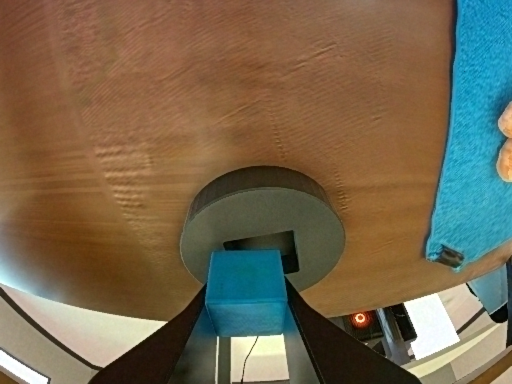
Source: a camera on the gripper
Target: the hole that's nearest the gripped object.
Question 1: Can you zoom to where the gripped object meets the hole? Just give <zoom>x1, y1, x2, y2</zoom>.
<zoom>130, 174, 340, 384</zoom>
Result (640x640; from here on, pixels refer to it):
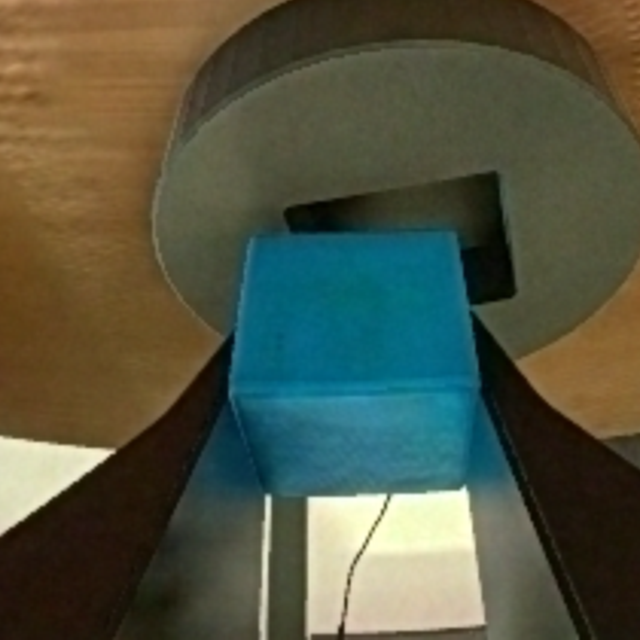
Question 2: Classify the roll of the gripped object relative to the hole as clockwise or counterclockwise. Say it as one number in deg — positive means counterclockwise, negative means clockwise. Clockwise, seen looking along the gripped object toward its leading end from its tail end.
-10
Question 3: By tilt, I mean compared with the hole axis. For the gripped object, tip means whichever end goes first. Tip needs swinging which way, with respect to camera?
Toward the camera.
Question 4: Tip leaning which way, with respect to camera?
Away from the camera.
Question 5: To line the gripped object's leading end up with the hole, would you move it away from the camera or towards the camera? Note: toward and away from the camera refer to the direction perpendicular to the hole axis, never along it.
away
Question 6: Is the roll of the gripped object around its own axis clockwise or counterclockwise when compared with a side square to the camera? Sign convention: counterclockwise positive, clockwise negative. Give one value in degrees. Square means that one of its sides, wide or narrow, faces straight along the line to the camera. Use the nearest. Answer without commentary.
2
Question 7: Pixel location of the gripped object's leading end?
(356, 294)
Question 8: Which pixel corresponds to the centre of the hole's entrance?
(408, 258)
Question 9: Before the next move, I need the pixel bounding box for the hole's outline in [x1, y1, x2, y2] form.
[279, 169, 518, 327]
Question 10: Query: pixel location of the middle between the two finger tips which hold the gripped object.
(367, 352)
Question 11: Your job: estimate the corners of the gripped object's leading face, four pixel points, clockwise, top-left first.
(248, 229), (456, 223), (449, 346), (272, 352)
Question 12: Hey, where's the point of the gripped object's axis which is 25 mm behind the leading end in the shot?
(358, 429)
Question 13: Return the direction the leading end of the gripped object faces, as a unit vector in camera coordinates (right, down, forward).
[-0.04, -0.48, 0.88]
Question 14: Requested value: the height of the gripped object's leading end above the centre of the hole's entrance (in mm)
9 mm
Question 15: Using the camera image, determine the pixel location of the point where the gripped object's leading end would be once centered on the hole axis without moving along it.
(412, 300)
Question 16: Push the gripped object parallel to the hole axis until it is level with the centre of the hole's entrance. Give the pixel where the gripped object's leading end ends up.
(355, 251)
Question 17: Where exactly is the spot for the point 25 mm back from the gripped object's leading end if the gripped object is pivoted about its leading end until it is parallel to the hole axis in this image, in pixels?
(360, 437)
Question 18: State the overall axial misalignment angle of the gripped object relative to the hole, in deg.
5°
